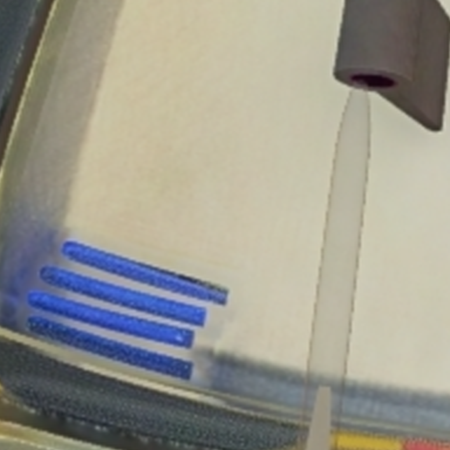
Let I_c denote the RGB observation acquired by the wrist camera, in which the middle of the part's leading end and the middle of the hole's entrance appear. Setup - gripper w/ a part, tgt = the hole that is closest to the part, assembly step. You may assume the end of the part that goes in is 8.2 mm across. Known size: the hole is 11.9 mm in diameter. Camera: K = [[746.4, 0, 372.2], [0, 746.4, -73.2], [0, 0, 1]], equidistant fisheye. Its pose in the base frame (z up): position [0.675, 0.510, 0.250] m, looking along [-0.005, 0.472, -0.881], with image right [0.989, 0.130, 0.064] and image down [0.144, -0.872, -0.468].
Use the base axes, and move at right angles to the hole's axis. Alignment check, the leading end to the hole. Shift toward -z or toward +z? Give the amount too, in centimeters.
Can't tell exactly from this view: somewhere between 1.20 cm -z and 0.20 cm -z. A closer look or another angle would help.
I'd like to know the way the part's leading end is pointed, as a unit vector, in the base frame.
[-0.02, 0.98, -0.18]
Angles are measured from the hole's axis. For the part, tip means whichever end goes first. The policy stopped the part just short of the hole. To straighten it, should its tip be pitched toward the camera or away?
Its tip should be pitched toward the camera.
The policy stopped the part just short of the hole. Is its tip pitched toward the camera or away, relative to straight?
Its tip is pitched away from the camera.
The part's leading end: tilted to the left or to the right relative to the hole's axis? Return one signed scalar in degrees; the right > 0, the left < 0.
-1
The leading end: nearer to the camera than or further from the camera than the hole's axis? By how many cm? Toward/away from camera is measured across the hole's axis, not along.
Can't tell exactly from this view: probably between 1.00 cm nearer and 0.00 cm. I'd look again from closer, or from another side.
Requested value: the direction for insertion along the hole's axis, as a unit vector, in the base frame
[0.00, 1.00, 0.00]
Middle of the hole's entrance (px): [373, 81]
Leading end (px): [360, 83]
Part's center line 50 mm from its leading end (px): [338, 268]
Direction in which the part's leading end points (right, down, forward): [0.10, -0.77, 0.63]
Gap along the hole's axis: 0.25 cm
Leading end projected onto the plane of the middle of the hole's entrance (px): [361, 74]
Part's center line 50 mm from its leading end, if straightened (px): [333, 272]
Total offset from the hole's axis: 0.57 cm
